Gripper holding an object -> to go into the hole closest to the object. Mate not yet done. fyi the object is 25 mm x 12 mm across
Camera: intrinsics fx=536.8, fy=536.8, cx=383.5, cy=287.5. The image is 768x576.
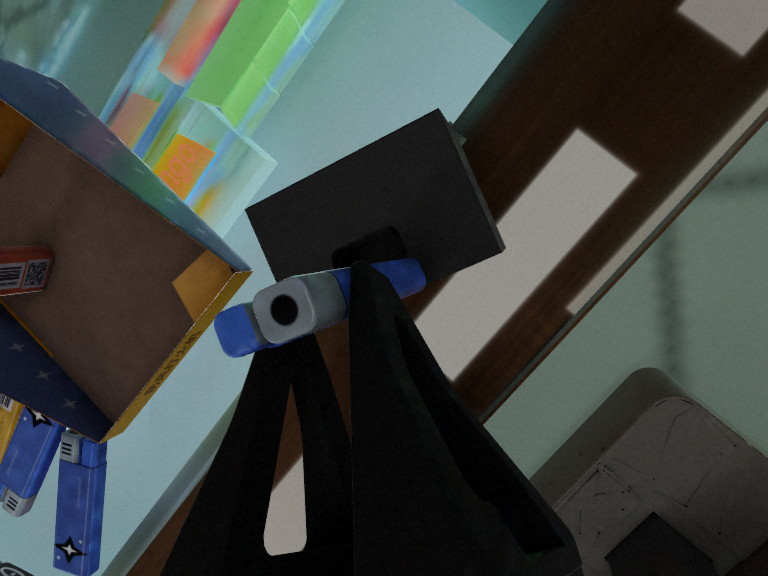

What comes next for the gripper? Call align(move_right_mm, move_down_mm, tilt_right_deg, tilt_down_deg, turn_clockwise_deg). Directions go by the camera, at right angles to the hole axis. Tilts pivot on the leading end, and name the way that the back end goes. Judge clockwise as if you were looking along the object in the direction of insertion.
align(-11.3, -9.0, 5, 0, -1)
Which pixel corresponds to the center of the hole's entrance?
(368, 256)
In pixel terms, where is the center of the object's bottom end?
(391, 284)
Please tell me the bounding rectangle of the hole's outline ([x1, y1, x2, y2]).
[327, 221, 410, 289]
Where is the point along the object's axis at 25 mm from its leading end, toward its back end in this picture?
(364, 291)
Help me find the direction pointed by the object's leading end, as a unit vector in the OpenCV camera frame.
[0.33, -0.10, 0.94]
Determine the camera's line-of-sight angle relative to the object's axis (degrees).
19.6
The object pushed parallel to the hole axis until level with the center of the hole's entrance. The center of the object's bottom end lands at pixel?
(398, 281)
